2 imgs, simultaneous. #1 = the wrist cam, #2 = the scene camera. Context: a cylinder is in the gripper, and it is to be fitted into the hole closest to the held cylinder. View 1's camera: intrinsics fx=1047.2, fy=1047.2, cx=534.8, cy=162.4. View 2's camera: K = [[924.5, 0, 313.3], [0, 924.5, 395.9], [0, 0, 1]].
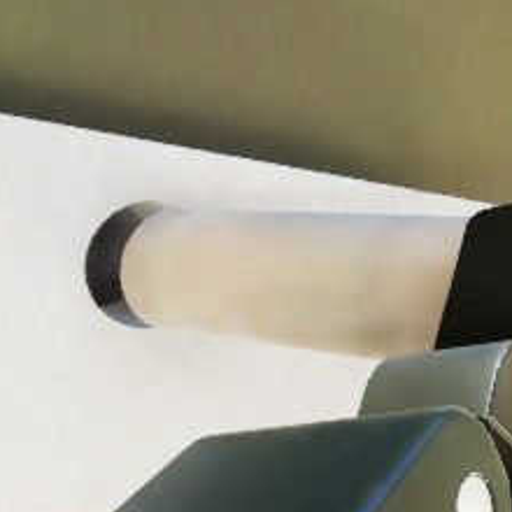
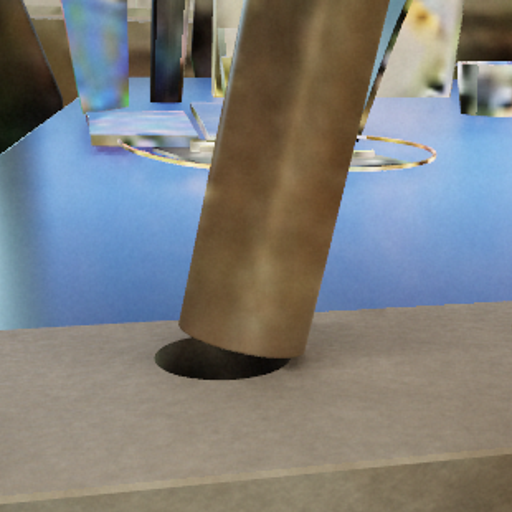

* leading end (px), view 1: [174, 268]
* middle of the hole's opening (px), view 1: [151, 264]
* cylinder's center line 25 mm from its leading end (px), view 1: [264, 276]
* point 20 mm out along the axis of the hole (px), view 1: [193, 273]
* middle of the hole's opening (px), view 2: [223, 355]
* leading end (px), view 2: [241, 337]
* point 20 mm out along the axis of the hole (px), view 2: [220, 240]
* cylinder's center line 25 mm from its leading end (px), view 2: [274, 192]
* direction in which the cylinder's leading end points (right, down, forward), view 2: [-0.23, 0.93, 0.27]
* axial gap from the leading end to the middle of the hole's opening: 3.0 mm
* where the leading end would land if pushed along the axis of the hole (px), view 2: [242, 354]
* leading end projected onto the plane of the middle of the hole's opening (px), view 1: [168, 267]

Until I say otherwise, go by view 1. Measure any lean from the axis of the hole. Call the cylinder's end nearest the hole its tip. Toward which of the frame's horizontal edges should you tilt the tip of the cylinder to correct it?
Toward the top edge

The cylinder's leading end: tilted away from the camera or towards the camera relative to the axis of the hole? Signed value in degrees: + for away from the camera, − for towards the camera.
-13.3

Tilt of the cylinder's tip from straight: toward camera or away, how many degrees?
Toward, 13.3°

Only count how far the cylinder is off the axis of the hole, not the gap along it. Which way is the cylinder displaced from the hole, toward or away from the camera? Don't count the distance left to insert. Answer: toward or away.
away

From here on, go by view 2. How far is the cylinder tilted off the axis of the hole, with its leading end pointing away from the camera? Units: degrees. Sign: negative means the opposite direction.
-4.9

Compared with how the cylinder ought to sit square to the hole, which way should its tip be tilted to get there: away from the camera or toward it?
Away from the camera
